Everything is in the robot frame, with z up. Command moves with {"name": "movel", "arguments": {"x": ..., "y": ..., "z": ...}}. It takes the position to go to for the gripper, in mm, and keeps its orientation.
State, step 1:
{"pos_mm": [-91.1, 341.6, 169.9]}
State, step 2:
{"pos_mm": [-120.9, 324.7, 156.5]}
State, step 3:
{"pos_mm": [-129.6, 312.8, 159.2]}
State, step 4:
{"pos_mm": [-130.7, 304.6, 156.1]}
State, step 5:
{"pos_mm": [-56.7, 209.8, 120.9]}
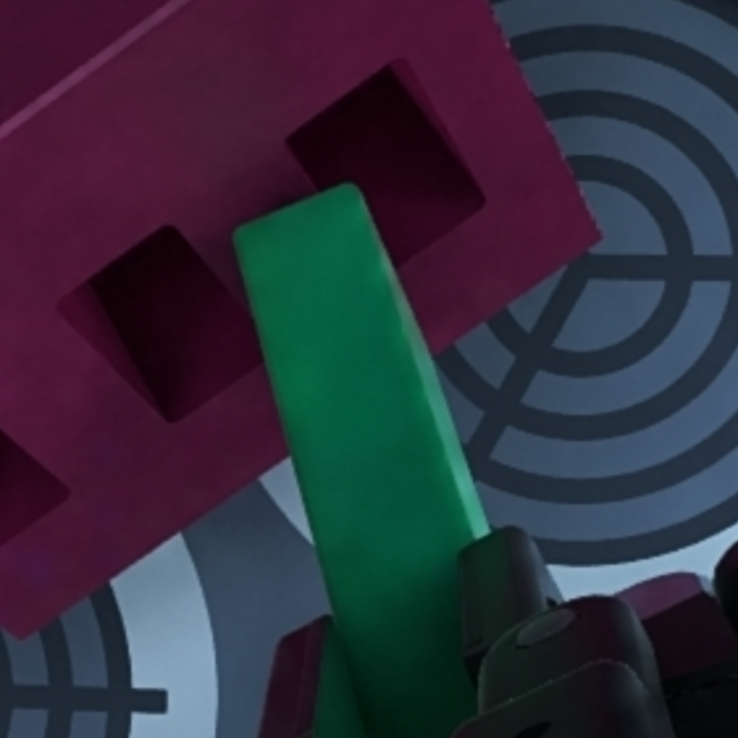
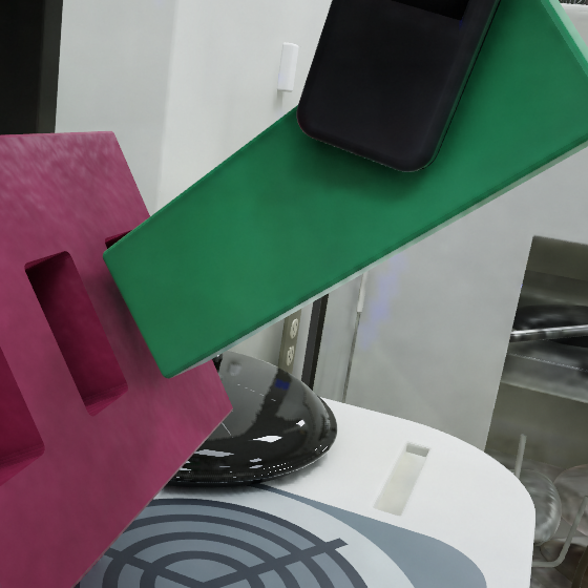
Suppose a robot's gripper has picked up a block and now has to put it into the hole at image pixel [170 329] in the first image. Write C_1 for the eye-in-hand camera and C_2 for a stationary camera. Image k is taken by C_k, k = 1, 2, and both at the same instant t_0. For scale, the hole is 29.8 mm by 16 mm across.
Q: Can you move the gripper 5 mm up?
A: {"name": "movel", "arguments": {"x": -56.7, "y": 209.8, "z": 125.9}}
